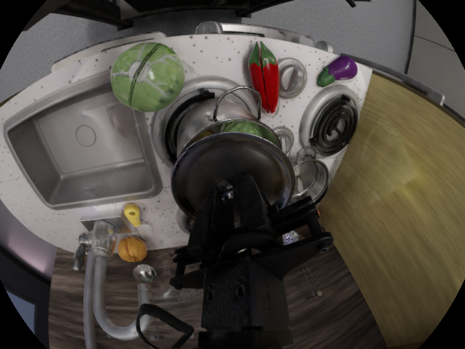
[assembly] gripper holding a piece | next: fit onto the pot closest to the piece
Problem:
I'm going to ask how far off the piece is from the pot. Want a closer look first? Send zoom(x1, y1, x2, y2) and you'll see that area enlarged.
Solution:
zoom(130, 50, 320, 240)
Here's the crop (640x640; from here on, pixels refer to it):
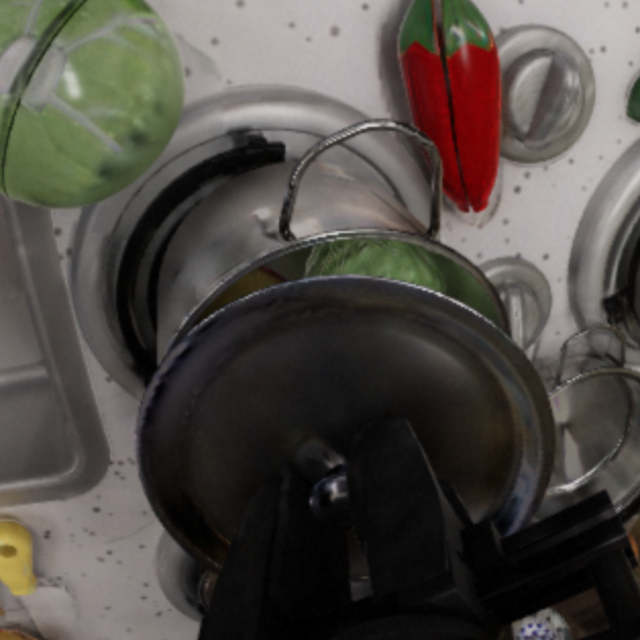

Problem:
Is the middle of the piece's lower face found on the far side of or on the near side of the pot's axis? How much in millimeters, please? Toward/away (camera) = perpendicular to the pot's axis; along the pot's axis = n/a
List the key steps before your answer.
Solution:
Leading end at (345, 464), pot at (344, 407)
Gap along the axis ≈ 13.9 mm
Pushed straight on, it lands at (330, 426)
Its miss has a component of 11.6 px to the far side
Scale that way ≈ 2.93 px/mm
Offset = 11.6 / 2.93 = 4.0 mm
Answer: far side, 4.0 mm

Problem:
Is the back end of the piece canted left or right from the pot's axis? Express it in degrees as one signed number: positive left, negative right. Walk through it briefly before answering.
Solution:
Leading end at (345, 464)
10 mm back along its center line: (345, 493)
If it were straight, that would be at (357, 495)
The difference has a component of 10.0 px left
At about 4.52 px/mm, that's 10.0 / 4.52 = 2.2 mm
Its back end leans asin(2.2 / 10) = 13° that way, so its leading end points right
Answer: 13

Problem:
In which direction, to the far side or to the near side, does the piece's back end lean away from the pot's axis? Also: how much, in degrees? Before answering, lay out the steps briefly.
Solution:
Leading end at (345, 464)
10 mm back along its center line: (345, 493)
If it were straight, that would be at (357, 495)
The difference has a component of 5.4 px to the near side
At about 2.85 px/mm, that's 5.4 / 2.85 = 1.9 mm
Its back end leans asin(1.9 / 10) = 11° that way, so its leading end points to the far side
Answer: near side, 11°

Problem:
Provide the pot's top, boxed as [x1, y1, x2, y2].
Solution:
[151, 228, 514, 531]

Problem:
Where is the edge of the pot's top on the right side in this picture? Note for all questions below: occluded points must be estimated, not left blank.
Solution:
(514, 337)

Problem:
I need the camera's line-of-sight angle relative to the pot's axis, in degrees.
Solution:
43°

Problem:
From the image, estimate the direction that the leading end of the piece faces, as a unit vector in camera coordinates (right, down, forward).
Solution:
[0.00, -0.57, 0.82]
